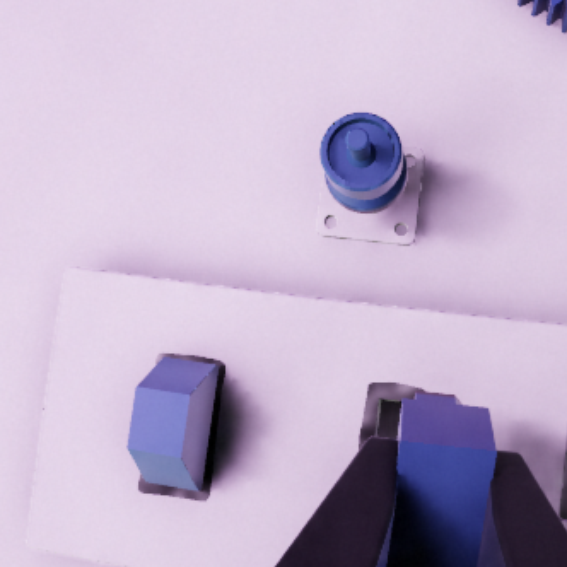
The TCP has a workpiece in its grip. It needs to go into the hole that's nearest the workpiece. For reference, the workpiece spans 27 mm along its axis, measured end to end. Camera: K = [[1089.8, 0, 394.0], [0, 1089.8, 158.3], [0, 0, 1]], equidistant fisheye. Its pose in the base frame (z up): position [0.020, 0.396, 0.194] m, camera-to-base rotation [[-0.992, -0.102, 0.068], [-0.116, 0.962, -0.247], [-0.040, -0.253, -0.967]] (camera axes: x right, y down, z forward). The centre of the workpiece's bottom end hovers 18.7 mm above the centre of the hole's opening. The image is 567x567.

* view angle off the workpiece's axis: 21 deg
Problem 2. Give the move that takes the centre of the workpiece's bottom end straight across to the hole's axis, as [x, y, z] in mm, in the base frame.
[5.3, 2.3, 0.0]
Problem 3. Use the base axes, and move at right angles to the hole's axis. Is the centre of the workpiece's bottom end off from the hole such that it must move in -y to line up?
no
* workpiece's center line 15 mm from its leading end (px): (436, 486)
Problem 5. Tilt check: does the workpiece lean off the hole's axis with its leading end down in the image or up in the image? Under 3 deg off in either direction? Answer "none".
up
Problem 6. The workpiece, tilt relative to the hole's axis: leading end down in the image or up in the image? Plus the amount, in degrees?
21 deg up
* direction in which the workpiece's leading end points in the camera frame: [0.02, -0.11, 0.99]
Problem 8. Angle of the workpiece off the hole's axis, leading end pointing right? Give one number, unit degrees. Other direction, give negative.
-1
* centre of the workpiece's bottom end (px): (435, 446)
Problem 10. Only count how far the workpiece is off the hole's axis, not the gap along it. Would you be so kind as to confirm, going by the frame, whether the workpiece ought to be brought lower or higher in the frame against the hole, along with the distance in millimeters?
Lower, 1.7 mm
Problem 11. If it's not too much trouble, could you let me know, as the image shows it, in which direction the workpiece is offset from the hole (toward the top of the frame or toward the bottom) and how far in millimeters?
Toward the top of the frame, 1.7 mm
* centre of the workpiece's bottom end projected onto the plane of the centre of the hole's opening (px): (435, 445)
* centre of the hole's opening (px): (401, 456)
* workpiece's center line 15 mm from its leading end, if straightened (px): (434, 447)
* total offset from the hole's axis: 5.8 mm
